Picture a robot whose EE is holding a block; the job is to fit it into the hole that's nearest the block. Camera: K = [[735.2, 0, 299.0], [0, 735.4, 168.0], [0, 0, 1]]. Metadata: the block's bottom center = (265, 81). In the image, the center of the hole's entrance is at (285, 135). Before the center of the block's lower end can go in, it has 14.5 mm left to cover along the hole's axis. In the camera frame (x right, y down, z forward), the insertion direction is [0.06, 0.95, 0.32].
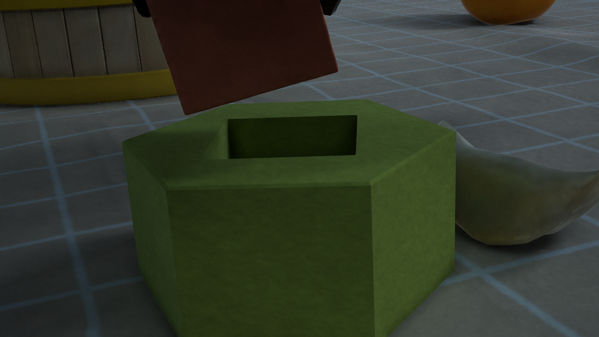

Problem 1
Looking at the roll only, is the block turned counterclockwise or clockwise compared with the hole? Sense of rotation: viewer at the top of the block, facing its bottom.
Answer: Counterclockwise
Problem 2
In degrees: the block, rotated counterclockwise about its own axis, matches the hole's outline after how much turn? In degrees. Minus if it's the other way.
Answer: -5
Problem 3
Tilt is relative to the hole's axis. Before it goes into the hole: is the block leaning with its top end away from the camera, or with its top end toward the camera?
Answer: away
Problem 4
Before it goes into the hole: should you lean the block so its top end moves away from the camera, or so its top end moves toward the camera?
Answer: toward
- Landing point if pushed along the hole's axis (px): (269, 140)
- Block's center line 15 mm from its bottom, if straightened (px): (260, 17)
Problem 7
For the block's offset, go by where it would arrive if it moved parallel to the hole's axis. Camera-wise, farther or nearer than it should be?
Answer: Nearer
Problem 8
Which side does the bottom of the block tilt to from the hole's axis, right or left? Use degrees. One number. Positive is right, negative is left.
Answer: 13
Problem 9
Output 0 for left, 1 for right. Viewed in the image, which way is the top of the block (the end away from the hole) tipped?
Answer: 0
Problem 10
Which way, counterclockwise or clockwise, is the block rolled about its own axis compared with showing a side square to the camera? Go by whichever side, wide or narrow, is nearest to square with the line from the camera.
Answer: Clockwise
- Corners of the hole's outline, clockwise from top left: (227, 119), (357, 114), (355, 155), (199, 159)
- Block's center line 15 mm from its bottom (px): (246, 19)
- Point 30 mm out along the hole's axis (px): (277, 12)
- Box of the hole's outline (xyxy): [199, 114, 357, 159]
